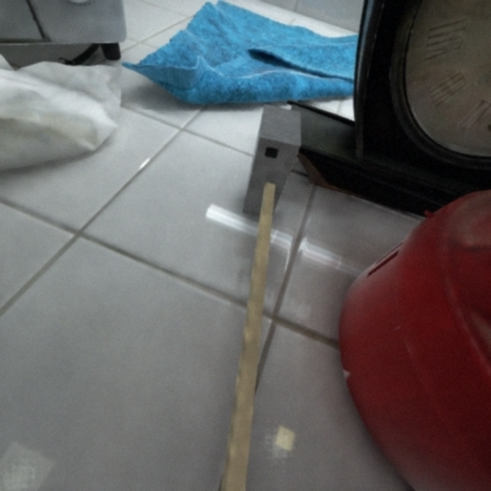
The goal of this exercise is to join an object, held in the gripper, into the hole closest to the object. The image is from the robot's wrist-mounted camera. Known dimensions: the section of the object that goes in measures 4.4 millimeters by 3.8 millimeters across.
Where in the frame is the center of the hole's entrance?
(271, 152)
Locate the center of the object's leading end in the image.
(269, 186)
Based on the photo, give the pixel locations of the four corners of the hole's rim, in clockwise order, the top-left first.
(266, 146), (279, 149), (276, 158), (264, 156)
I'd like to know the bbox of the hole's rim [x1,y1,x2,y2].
[264, 146, 279, 158]
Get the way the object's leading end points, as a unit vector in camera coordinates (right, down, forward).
[0.14, -0.81, 0.57]
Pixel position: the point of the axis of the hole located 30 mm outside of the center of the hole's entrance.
(267, 198)
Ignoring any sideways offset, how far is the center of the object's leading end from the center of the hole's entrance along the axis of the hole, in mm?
17.9 mm
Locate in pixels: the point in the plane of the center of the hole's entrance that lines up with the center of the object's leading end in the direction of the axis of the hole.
(272, 161)
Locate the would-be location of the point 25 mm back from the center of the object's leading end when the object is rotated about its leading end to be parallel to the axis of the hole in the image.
(265, 231)
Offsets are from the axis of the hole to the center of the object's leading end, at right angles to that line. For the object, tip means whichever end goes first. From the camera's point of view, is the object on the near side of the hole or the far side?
The far side.
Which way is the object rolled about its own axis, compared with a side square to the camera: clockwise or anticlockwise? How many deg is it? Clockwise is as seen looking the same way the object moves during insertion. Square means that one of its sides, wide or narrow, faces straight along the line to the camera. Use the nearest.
Can't tell exactly from this view: probably between 26° clockwise and 3° anticlockwise. A closer look or another angle would help.
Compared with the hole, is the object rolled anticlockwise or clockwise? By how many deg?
Unclear from this view: somewhere between 20° clockwise and 8° anticlockwise. I'd look again from closer, or from another side.
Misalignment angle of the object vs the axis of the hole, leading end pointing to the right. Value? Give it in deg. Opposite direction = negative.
1
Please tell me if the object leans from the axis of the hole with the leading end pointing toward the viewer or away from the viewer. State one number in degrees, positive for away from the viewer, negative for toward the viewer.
2
